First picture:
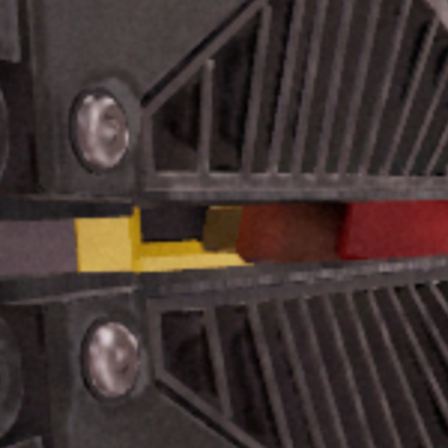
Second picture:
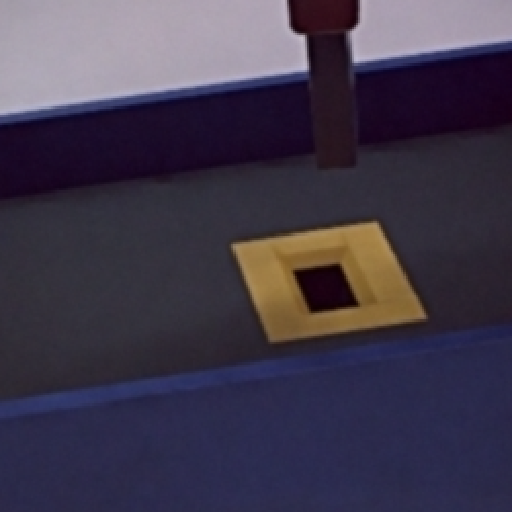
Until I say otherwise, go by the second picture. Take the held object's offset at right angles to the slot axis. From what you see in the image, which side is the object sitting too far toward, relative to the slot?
The right
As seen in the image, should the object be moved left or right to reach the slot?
Left
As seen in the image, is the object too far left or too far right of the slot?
Too far right
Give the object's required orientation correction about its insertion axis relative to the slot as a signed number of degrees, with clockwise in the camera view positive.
-12.7°
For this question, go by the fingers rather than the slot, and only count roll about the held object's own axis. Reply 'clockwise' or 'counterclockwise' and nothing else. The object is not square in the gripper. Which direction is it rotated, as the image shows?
clockwise
